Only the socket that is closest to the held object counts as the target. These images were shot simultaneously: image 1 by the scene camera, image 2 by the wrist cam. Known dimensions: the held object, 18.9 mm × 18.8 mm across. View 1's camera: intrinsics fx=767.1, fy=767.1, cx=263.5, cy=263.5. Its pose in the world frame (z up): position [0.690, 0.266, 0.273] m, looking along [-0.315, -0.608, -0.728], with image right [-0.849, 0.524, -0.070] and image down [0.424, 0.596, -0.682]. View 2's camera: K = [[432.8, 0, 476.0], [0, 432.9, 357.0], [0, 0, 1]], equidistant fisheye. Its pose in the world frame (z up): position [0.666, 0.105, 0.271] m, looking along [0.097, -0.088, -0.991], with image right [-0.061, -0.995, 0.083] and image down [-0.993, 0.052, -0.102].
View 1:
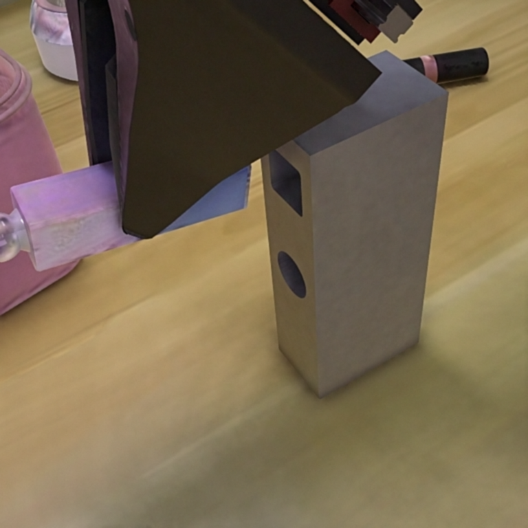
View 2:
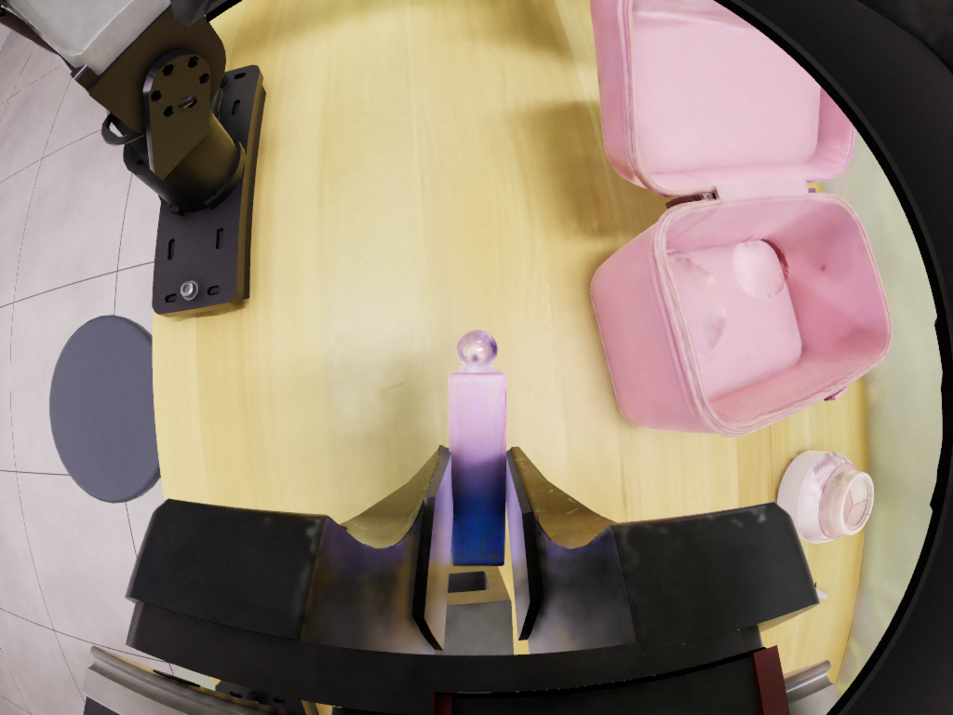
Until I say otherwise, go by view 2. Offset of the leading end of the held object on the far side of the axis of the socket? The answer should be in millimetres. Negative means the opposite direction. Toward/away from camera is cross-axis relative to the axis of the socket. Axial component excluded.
-7.1
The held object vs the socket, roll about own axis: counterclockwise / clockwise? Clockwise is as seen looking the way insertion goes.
clockwise
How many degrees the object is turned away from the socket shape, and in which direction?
5° clockwise
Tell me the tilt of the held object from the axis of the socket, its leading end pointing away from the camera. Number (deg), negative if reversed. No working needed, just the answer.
8
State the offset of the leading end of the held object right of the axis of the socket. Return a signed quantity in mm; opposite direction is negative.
6.6
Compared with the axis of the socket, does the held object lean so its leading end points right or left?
left
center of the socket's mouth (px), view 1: [285, 180]
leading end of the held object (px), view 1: [236, 169]
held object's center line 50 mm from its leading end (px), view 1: [85, 212]
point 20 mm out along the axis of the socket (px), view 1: [232, 205]
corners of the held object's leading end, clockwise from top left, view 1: [225, 129], [252, 164], [247, 209], [221, 174]
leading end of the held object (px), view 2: [478, 554]
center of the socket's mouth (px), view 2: [462, 581]
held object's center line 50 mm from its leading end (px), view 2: [477, 425]
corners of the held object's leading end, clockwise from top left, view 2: [454, 543], [501, 543], [504, 566], [451, 566]
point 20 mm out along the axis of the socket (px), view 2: [459, 535]
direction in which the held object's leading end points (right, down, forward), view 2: [0.01, 1.00, 0.04]
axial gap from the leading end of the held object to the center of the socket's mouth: 14.0 mm
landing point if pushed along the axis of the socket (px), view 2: [480, 587]
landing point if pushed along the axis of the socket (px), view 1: [273, 153]
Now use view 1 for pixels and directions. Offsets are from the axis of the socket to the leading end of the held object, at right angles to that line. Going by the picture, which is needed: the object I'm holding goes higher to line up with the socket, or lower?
lower
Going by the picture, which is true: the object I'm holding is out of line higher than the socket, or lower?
higher
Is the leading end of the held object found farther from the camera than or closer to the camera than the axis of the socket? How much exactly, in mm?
closer, 0.5 mm
